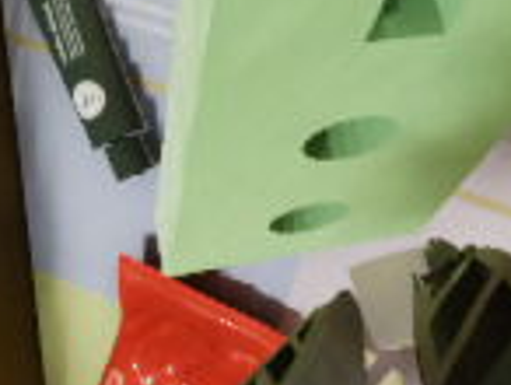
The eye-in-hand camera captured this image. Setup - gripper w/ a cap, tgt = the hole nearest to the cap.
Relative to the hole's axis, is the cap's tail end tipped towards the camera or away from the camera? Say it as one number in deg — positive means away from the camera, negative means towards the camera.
8
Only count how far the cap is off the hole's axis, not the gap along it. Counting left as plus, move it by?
1.5 mm
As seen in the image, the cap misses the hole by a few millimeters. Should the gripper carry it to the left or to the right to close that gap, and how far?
To the left, 1.5 mm
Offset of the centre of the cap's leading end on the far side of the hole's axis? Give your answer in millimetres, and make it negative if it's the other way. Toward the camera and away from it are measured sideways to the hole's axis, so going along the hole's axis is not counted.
1.6
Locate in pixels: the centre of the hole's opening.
(351, 139)
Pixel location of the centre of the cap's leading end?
(393, 257)
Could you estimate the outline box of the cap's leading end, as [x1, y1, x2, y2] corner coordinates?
[347, 244, 438, 270]
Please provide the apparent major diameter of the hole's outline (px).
102
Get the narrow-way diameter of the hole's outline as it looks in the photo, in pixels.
37
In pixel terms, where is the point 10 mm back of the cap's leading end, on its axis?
(408, 318)
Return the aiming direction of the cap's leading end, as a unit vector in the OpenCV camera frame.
[-0.24, -0.93, 0.26]
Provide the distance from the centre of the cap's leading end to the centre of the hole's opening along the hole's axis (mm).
21.4
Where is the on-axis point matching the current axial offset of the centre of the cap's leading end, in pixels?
(383, 258)
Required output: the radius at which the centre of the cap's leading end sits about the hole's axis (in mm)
2.2
